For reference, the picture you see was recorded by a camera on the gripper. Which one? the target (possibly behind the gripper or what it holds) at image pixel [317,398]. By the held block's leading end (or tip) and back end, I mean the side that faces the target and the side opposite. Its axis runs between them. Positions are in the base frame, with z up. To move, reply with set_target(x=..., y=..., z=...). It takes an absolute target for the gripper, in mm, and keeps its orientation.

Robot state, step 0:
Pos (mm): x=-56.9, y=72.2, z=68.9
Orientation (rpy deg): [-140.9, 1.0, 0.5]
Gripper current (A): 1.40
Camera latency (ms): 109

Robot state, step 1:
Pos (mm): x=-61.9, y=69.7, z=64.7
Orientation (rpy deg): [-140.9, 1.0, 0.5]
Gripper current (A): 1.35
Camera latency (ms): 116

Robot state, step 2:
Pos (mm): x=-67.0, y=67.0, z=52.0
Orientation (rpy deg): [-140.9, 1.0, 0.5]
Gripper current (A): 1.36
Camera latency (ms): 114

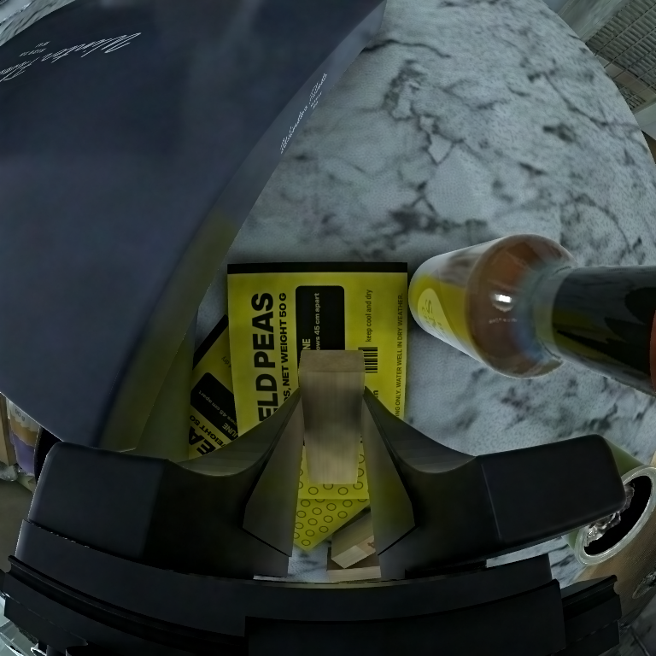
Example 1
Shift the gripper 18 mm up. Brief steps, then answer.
Now at x=-67.0, y=67.0, z=52.0
Move by x=0.0, y=0.0, z=18.0
x: -67.0 + 0.0 = -67.0
y: 67.0 + 0.0 = 67.0
z: 52.0 + 18.0 = 70.0
=> set_target(x=-67.0, y=67.0, z=70.0)

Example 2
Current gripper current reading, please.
1.36 A

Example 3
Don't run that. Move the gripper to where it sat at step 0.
set_target(x=-56.9, y=72.2, z=68.9)
